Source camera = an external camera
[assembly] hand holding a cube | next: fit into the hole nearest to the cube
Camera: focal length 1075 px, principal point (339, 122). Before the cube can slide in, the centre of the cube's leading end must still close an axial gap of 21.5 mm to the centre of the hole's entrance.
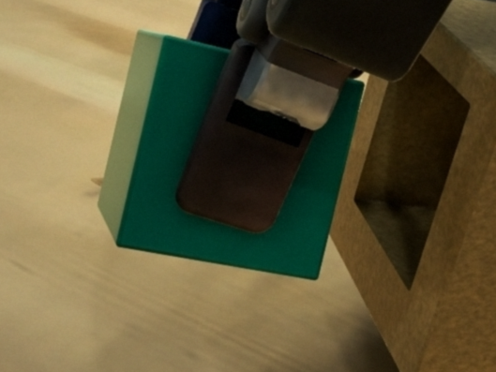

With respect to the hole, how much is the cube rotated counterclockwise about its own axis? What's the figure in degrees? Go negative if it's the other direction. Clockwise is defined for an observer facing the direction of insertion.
+16
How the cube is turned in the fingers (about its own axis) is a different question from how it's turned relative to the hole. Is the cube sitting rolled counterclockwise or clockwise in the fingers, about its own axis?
counterclockwise
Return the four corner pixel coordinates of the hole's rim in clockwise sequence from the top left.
(402, 34), (470, 104), (409, 293), (353, 199)
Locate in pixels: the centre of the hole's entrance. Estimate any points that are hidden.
(405, 157)
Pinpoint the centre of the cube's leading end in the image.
(313, 167)
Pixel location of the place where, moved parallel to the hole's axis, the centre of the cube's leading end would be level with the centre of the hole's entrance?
(396, 178)
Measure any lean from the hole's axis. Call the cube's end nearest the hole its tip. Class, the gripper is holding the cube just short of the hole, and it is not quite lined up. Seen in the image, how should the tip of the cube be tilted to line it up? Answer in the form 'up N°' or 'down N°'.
up 4°
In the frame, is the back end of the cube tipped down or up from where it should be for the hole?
up
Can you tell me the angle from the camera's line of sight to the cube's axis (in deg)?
72
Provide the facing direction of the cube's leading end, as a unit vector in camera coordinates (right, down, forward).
[0.92, 0.21, 0.32]
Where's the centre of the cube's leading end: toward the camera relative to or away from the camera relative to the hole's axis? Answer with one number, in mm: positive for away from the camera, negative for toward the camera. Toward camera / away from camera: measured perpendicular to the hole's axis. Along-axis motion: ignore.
+3.5
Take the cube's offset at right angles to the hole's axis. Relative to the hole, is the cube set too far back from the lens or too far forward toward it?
Too far back from the lens, 3.5 mm.
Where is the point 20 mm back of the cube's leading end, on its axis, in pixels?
(232, 150)
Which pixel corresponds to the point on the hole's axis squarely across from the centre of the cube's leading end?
(321, 145)
